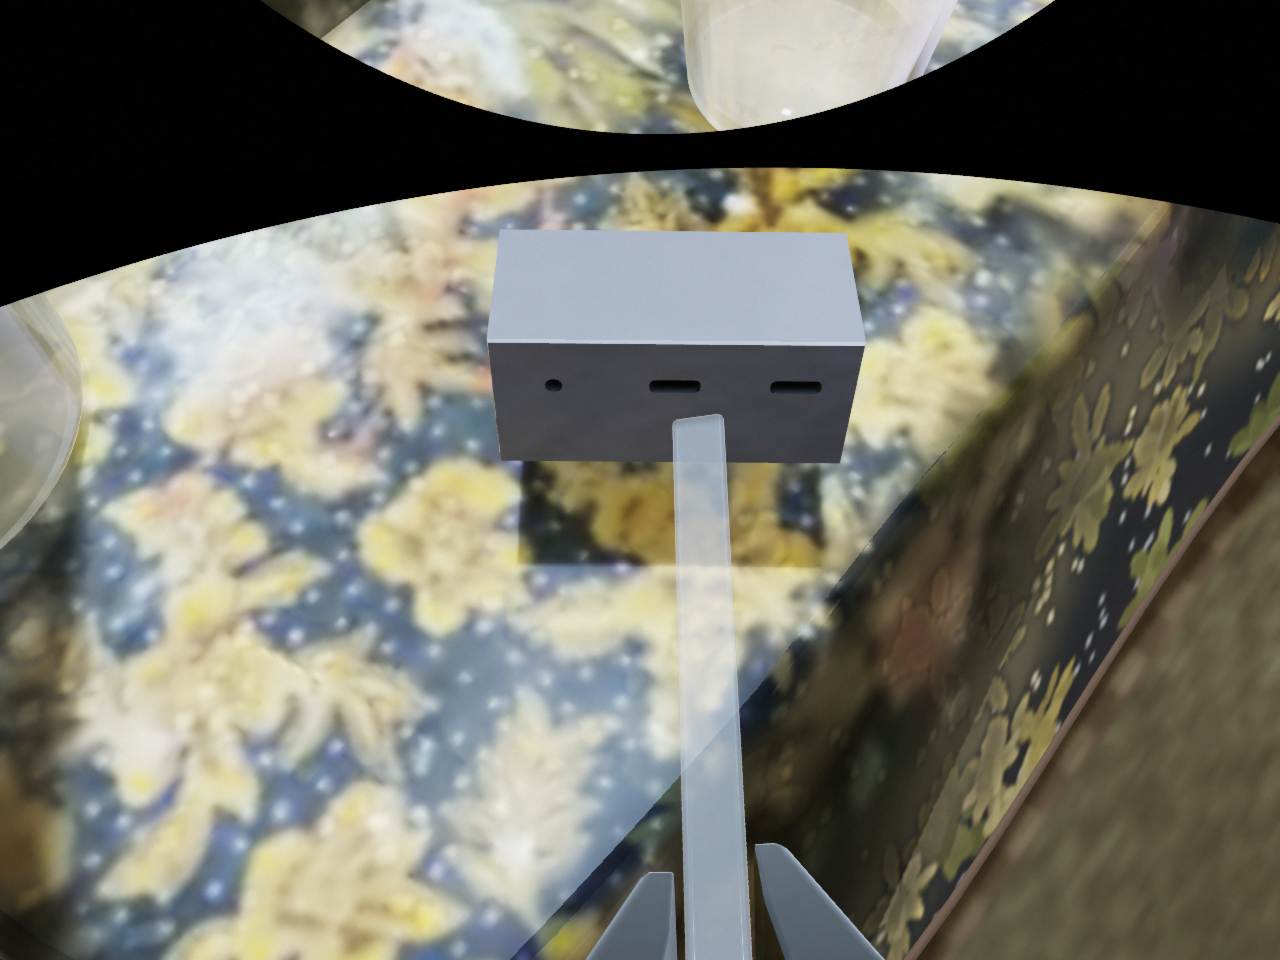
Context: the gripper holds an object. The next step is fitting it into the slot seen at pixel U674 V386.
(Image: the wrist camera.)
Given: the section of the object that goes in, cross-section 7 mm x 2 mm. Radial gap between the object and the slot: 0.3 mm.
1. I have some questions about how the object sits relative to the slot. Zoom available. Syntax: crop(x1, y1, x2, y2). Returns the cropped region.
crop(470, 200, 890, 620)
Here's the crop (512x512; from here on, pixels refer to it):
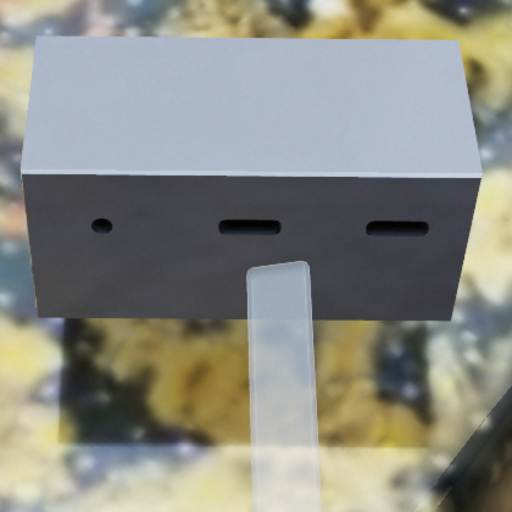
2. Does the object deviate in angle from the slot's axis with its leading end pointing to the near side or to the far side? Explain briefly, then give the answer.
Leading end at (277, 266)
20 mm back along its center line: (284, 424)
If it were straight, that would be at (284, 409)
The difference has a component of 17.2 px to the far side
At about 5.9 px/mm, that's 17.2 / 5.9 = 2.9 mm
Its rear end leans asin(2.9 / 20) = 8° that way, so its leading end points to the near side
=> Near side
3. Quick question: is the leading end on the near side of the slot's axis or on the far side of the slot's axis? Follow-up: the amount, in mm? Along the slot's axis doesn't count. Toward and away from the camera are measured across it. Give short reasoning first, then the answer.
Leading end at (277, 266), slot at (249, 227)
Gap along the axis ≈ 14.3 mm
Pushed straight in, it lands at (273, 177)
Its miss has a component of 48.6 px to the near side
Scale that way ≈ 6.02 px/mm
Offset = 48.6 / 6.02 = 8.1 mm
=> Near side, 8.1 mm
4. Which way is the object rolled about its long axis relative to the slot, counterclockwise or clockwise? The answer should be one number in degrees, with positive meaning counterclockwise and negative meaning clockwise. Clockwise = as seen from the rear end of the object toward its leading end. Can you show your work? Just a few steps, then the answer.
Across its leading end, its midline runs from (246, 270) to (308, 262)
Matched to the slot, that would run from (246, 266) to (309, 266)
So it's rolled about 14° counterclockwise
=> +14
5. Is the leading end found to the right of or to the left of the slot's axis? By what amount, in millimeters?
Right, 3.1 mm
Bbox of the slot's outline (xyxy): [218, 219, 281, 235]
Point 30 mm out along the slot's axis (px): (255, 424)
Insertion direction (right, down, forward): [0.00, -0.76, 0.65]
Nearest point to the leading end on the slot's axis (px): (252, 315)
